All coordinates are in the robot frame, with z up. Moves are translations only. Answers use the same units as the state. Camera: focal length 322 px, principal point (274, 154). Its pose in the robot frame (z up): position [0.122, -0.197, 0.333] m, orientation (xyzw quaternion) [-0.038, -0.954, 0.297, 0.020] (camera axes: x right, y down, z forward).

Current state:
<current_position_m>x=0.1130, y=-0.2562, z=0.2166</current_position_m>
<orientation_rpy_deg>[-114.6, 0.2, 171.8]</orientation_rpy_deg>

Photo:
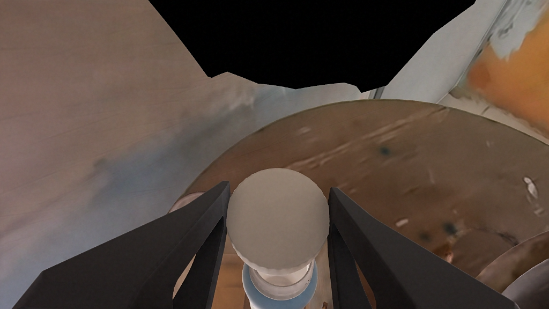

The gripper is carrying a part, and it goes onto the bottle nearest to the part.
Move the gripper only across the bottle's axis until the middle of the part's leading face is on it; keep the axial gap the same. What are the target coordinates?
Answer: x=0.1092, y=-0.2577, z=0.2166
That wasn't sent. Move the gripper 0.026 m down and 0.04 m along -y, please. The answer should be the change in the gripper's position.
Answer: x=0.0000, y=-0.0400, z=-0.0260
